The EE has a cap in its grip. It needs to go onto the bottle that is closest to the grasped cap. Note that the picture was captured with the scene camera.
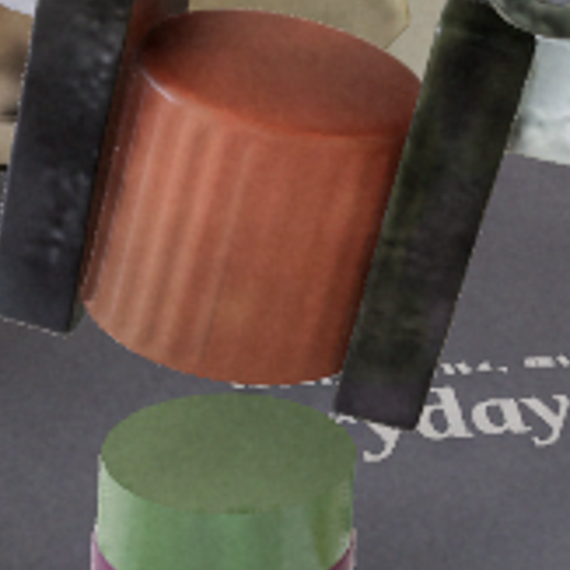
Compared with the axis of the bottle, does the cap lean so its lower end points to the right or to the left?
Left
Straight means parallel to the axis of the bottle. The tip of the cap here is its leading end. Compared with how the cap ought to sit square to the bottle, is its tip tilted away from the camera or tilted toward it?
Away from the camera
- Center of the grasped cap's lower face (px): (228, 307)
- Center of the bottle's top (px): (230, 450)
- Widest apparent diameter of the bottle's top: 257 px
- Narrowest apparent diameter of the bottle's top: 121 px
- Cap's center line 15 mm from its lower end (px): (270, 144)
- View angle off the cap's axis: 60.8°
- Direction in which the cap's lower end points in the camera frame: [-0.30, 0.89, 0.33]
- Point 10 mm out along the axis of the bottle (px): (236, 340)
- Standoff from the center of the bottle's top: 0.0123 m
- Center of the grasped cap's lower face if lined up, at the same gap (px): (238, 314)
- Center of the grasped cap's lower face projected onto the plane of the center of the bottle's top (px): (221, 442)
